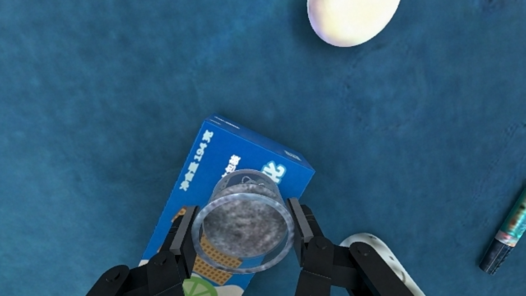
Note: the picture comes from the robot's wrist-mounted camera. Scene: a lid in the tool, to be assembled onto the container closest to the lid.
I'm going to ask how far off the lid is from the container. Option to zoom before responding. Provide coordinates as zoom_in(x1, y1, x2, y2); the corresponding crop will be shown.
zoom_in(140, 110, 320, 290)
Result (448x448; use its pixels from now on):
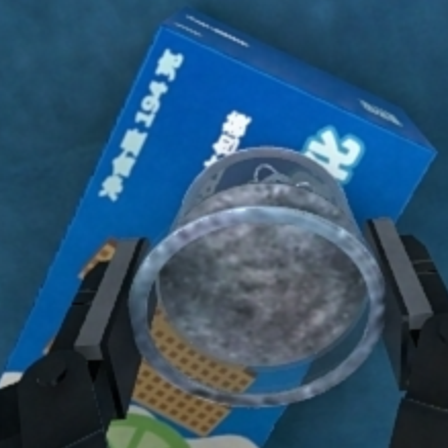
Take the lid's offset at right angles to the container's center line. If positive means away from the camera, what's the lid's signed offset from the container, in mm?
-4 mm
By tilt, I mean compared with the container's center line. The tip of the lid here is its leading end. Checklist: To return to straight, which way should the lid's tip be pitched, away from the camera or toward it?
The tip should be pitched 6.8° away from the camera.
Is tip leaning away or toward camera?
toward
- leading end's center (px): x=260, y=298
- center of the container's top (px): x=265, y=279
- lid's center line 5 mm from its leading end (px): x=260, y=313
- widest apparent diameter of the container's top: 216 px
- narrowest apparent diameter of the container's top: 188 px
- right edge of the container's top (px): x=371, y=278
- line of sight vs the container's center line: 34.3°
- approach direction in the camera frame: [-0.07, -0.26, 0.96]
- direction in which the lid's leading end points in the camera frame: [-0.07, -0.37, 0.92]
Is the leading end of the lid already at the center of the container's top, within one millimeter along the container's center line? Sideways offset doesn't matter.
no
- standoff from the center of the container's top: 13 mm
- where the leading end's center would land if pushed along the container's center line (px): x=261, y=266
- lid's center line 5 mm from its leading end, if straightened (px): x=259, y=311
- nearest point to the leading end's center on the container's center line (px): x=264, y=311
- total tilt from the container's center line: 6.8°
